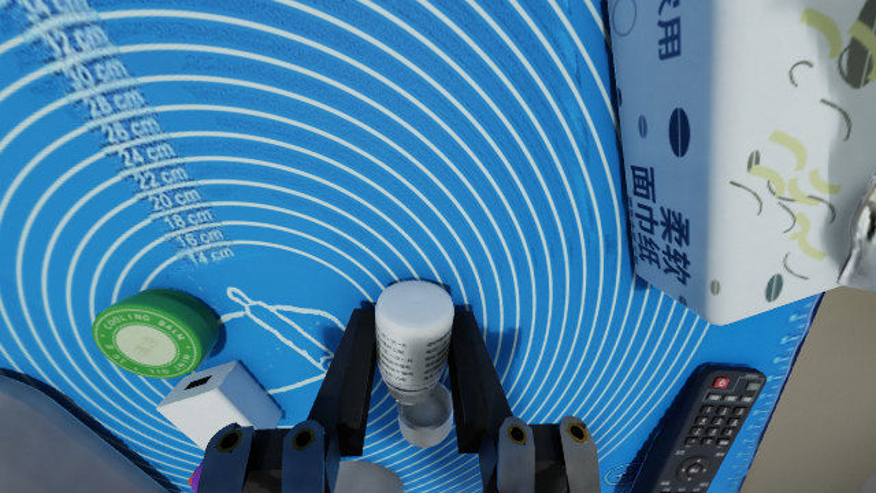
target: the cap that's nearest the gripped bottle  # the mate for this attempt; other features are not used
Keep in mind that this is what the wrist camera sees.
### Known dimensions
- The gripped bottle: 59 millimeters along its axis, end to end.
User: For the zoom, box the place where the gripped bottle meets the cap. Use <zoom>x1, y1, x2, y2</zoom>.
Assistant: <zoom>310, 270, 530, 490</zoom>
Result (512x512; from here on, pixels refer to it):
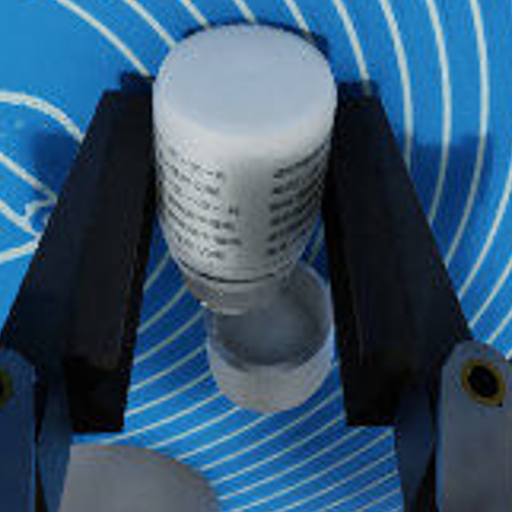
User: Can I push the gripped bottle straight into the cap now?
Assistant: Not yet. Swing the gripped bottle's tail end 5.4 degrees to the left and 4.7 degrees away from the viewer, pivoting on its leading end. Move the gripped bottle 7.3 mm to the right and 2.7 mm toward the viewer. Then push it straight in.
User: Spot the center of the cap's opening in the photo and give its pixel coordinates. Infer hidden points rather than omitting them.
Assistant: (268, 308)
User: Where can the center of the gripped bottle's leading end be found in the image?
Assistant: (235, 264)
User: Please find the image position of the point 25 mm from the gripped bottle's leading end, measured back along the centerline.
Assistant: (240, 190)
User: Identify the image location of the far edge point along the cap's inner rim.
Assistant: (264, 260)
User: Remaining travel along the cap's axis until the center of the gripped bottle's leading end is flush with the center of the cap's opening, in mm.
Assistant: 13.1 mm
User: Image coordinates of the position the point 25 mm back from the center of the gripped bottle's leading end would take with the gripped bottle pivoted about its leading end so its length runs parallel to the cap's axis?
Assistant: (228, 184)
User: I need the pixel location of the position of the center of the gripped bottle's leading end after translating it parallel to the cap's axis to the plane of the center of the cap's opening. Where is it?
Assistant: (238, 302)
